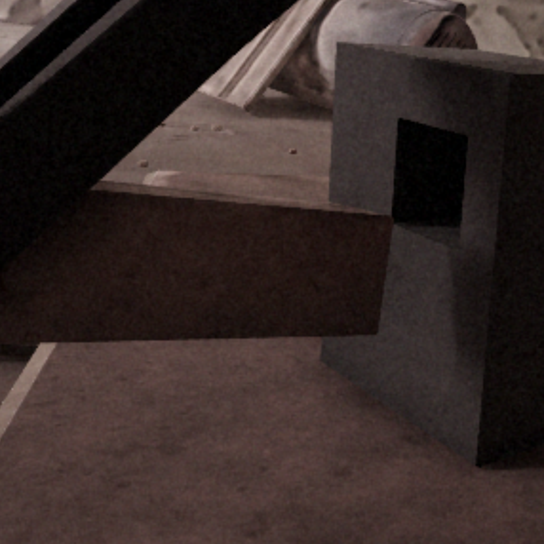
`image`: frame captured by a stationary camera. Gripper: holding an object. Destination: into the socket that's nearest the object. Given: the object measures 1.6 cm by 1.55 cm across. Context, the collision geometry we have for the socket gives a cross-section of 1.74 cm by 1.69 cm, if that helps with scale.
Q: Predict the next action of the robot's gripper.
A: Tilt the object's back end 9 degrees down in the image, pivoting on its leading end. Twist it 6 degrees clockwise, as seen from its back end. Move the object 11 mm up in the image and 3 mm away from the camera. Then push it straight in.
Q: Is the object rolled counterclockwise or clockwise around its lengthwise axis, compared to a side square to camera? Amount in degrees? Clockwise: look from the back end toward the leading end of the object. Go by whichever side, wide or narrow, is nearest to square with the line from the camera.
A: 8 degrees clockwise
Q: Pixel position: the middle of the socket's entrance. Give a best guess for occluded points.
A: [427, 182]
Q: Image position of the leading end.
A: [355, 266]
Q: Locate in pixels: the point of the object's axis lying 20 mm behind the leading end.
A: [212, 260]
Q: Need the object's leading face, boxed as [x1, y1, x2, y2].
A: [317, 202, 397, 336]
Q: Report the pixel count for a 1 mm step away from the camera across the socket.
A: 4.0
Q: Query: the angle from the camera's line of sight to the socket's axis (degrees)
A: 54
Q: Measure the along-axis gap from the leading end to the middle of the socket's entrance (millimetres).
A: 15
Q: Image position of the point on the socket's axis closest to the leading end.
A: [336, 188]
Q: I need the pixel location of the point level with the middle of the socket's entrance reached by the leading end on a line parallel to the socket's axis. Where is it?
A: [446, 252]
